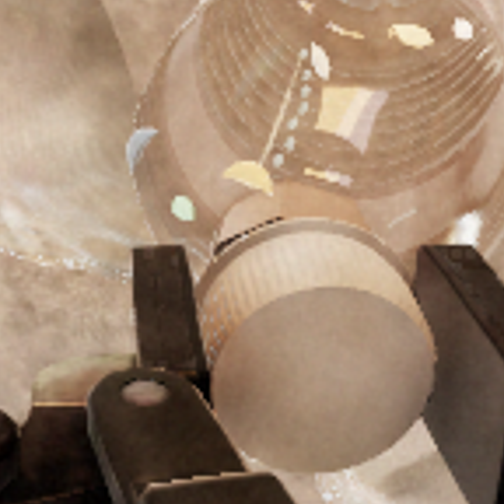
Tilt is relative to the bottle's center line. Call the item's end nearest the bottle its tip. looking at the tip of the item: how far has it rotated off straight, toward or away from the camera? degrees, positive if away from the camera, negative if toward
+5°
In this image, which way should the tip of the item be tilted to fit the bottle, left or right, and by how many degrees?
Right, 15 degrees
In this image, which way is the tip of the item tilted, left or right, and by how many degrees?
Left, 15 degrees
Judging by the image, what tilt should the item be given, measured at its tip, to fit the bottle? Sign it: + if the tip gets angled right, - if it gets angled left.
15°
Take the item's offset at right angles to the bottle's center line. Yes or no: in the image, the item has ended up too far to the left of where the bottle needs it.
No
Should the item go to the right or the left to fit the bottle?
It should go to the left.
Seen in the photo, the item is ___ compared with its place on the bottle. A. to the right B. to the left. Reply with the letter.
A
